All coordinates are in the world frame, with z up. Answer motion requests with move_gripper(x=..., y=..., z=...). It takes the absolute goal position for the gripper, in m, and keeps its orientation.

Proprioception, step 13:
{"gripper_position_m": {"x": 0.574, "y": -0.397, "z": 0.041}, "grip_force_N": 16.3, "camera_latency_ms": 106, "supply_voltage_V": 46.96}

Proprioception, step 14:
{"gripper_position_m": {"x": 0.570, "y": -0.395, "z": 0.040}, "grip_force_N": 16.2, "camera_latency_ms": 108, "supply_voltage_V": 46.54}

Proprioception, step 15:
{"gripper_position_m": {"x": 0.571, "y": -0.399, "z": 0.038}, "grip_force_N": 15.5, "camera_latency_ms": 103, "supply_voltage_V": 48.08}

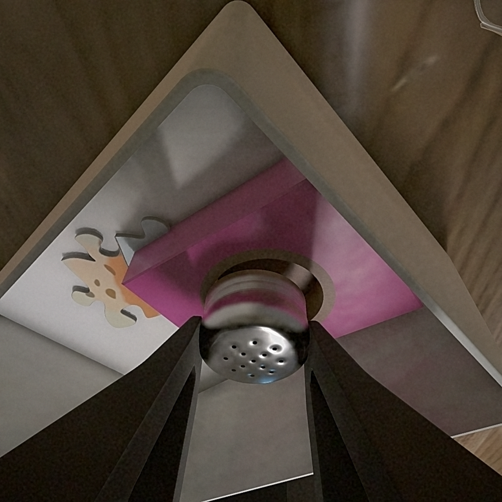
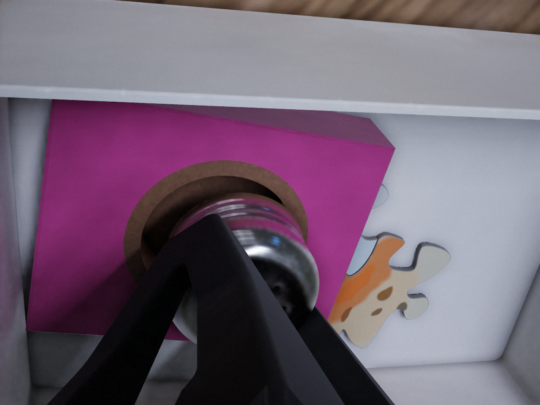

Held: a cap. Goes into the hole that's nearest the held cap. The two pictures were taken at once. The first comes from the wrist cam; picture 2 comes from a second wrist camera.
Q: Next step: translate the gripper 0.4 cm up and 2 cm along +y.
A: move_gripper(x=0.571, y=-0.379, z=0.042)

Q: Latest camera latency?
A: 103 ms

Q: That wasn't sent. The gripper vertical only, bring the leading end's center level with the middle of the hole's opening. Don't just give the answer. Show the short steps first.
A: Now at {"x": 0.571, "y": -0.399, "z": 0.038}
Move by {"x": 0.000, "y": 0.000, "z": -0.001}
x: 0.571 + 0.000 = 0.571
y: -0.399 + 0.000 = -0.399
z: 0.038 - 0.001 = 0.037
Answer: move_gripper(x=0.571, y=-0.399, z=0.037)

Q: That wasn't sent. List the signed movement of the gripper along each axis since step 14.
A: {"x": 0.001, "y": -0.004, "z": -0.002}
